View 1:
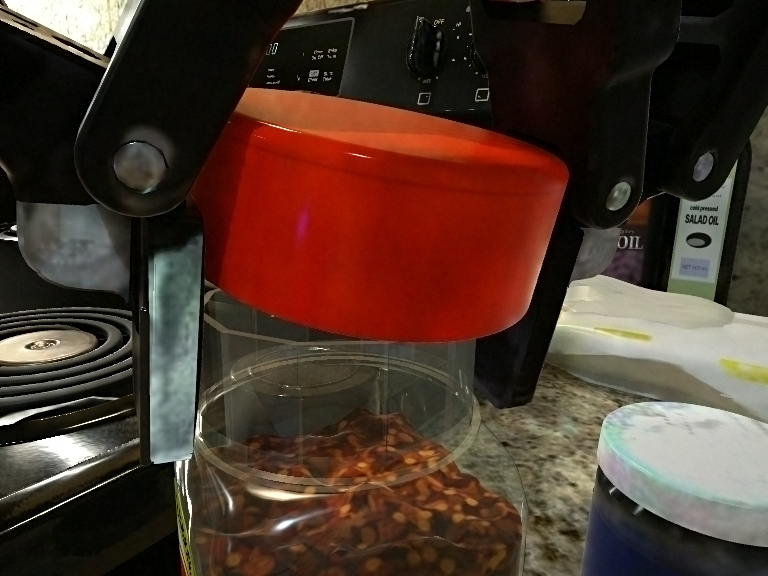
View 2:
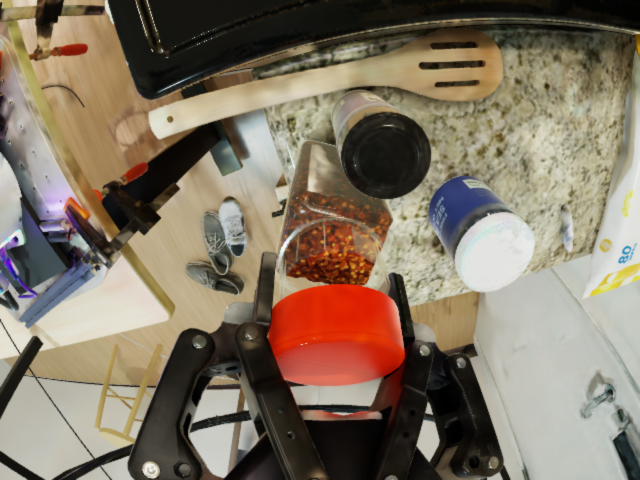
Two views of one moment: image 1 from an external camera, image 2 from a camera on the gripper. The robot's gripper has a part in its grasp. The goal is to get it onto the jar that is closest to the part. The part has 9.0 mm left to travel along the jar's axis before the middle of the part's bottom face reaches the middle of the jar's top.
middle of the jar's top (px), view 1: [337, 299]
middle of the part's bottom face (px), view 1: [363, 257]
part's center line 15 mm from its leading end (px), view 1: [380, 169]
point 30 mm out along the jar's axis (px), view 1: [337, 128]
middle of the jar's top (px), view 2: [334, 294]
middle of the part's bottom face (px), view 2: [334, 320]
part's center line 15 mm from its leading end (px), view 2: [335, 352]
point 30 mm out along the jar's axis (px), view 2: [337, 348]
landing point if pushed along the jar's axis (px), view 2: [333, 306]
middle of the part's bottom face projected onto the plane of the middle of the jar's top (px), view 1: [363, 308]
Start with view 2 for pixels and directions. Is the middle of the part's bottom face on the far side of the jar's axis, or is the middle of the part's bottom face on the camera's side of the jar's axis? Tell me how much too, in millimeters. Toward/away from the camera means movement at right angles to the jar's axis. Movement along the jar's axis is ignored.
8 mm to the far side
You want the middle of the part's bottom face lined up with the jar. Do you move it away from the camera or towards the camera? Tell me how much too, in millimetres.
8 mm towards
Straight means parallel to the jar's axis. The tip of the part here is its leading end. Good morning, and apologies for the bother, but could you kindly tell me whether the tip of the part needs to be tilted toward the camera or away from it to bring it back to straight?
Away
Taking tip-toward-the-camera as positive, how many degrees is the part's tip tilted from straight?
14 degrees
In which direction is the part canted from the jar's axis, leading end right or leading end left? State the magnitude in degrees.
0°
